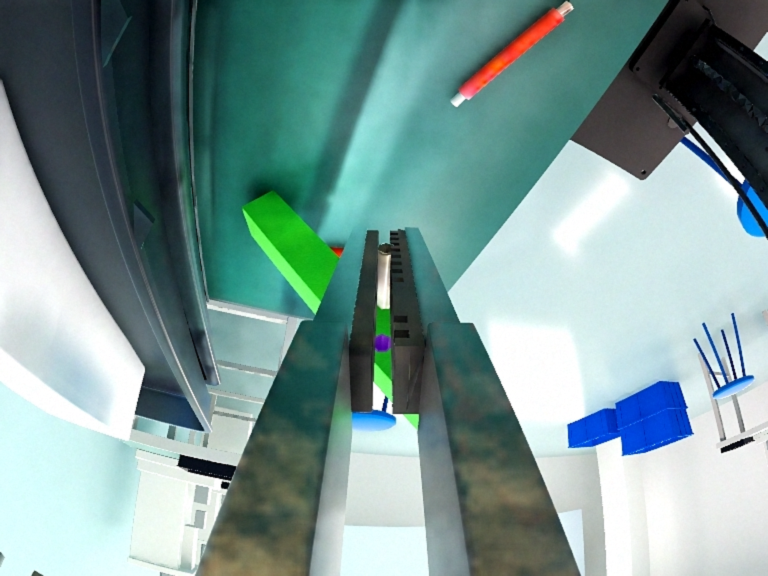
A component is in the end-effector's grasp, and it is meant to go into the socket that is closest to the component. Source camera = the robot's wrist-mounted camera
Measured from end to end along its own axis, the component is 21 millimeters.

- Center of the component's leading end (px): [384, 303]
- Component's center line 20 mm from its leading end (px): [386, 251]
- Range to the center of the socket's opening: 11.1 cm
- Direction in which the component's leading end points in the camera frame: [-0.01, 0.61, 0.79]
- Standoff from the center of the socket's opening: 14.5 mm
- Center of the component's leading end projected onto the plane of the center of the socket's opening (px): [383, 329]
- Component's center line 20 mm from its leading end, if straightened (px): [386, 255]

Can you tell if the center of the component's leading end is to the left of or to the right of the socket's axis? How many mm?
Right, 0.5 mm

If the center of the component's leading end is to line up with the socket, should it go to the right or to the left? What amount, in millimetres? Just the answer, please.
Left, 0.5 mm

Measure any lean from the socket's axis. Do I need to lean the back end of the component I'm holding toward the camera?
Yes.

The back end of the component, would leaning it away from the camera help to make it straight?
No

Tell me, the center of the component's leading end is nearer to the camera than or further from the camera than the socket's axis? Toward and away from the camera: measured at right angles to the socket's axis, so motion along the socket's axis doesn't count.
Further

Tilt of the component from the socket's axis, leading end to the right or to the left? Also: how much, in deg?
0°
